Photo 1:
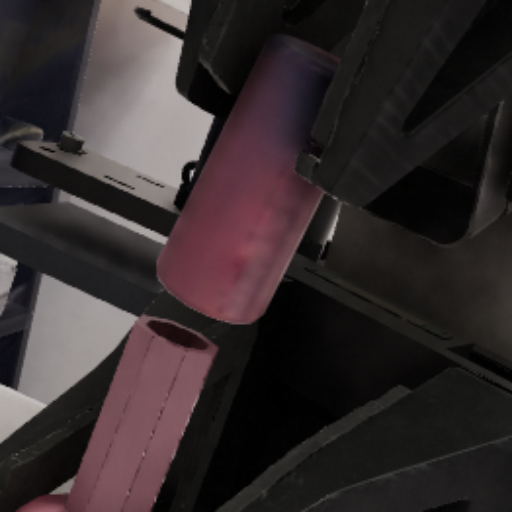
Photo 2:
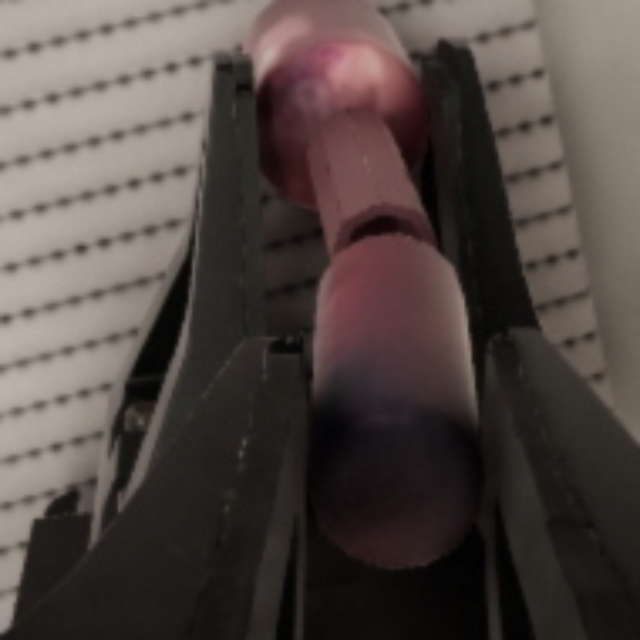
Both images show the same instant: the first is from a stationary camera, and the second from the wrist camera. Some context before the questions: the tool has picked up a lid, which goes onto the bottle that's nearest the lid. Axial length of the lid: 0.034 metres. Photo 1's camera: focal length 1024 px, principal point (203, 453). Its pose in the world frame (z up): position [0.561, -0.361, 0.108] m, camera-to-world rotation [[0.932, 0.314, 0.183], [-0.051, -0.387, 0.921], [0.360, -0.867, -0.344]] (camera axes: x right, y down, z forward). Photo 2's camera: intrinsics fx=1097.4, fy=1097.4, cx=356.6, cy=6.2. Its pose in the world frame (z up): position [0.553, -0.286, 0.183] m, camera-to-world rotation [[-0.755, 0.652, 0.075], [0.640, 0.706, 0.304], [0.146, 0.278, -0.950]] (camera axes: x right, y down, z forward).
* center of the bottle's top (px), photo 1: (177, 334)
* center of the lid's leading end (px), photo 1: (207, 293)
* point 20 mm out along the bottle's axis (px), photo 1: (231, 194)
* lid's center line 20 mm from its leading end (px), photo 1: (273, 161)
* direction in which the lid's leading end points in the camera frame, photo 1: [-0.42, 0.77, 0.49]
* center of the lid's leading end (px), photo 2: (389, 301)
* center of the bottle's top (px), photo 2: (384, 251)
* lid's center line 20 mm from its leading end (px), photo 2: (393, 400)
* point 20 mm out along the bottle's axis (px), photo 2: (419, 353)
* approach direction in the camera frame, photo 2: [-0.15, -0.28, 0.95]
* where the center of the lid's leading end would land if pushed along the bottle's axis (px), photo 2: (380, 272)
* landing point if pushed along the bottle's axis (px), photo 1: (191, 336)

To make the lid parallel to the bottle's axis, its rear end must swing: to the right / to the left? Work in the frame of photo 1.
left

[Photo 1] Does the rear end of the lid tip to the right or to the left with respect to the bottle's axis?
right

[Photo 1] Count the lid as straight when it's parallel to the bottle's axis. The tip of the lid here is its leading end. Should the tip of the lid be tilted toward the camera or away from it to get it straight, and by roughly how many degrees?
Toward the camera, 10°

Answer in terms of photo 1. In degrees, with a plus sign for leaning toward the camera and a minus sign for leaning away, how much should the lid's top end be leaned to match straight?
-10°

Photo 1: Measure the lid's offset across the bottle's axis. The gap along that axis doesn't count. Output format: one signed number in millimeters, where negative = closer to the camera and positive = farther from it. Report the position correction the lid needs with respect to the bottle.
-2

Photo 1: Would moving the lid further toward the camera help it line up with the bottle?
Yes

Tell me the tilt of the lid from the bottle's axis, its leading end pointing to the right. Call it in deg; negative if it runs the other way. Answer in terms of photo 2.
7

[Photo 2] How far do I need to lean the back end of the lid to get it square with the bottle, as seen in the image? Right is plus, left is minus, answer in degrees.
7°

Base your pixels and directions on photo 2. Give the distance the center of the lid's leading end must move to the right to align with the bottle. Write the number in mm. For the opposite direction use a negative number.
1
